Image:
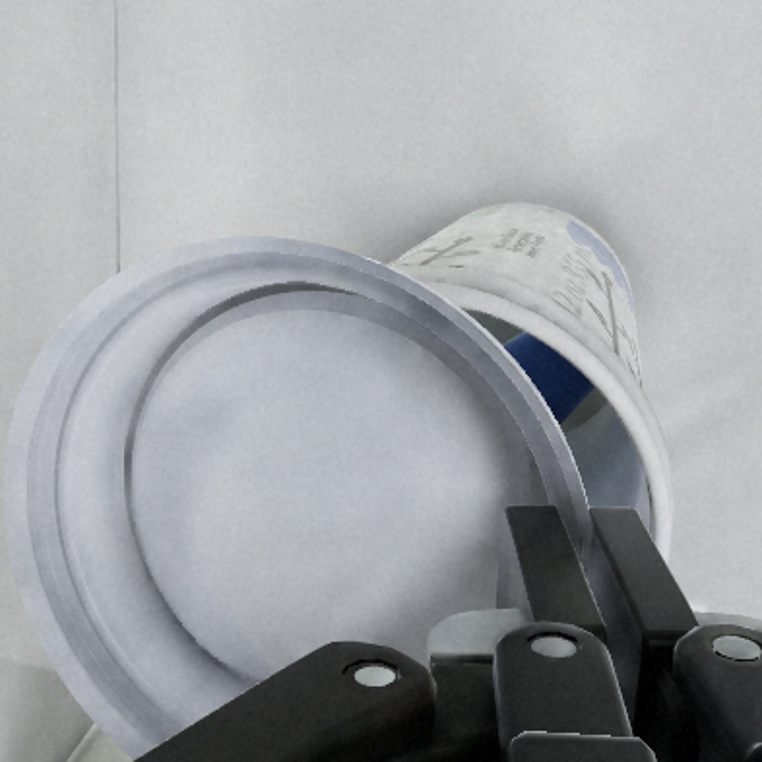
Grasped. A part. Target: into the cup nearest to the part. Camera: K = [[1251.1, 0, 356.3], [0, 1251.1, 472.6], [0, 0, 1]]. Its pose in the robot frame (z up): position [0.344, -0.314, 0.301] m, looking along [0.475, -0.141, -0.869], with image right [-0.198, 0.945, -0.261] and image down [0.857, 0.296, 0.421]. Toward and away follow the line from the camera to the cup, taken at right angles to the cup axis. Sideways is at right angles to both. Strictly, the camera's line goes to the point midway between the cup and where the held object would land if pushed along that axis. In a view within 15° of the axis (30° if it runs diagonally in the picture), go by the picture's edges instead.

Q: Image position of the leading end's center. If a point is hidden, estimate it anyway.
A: x=328, y=513

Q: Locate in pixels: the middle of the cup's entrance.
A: x=423, y=515

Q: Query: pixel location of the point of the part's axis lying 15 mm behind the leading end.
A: x=290, y=547

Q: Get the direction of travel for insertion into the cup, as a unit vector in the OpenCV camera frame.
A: [0.26, -0.42, 0.87]

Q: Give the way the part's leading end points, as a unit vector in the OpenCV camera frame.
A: [0.34, -0.30, 0.89]

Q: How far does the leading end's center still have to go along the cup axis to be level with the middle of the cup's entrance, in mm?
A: 36.7 mm

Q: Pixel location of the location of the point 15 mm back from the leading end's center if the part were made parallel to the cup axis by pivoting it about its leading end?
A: x=299, y=559

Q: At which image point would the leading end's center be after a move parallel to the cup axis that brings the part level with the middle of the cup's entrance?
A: x=384, y=422

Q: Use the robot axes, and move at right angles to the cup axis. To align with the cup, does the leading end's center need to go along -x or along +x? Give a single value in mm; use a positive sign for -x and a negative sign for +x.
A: -16.0

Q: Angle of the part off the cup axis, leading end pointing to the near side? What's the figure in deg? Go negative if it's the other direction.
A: -4

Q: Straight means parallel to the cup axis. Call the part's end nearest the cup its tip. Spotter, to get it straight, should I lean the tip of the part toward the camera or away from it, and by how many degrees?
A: Toward the camera, 4°

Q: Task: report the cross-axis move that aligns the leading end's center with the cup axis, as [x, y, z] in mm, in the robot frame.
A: [16.0, 11.2, 0.0]

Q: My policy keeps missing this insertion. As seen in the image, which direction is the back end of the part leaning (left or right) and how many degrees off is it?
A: Left, 7 degrees

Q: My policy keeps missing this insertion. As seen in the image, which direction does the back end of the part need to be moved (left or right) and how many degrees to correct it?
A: Right, 7 degrees

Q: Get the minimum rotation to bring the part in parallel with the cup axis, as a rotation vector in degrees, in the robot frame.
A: [-6, 5, 0]

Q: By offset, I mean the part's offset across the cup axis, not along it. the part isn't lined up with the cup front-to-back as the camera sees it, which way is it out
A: forward, toward the camera

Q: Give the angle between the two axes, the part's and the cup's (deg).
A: 8
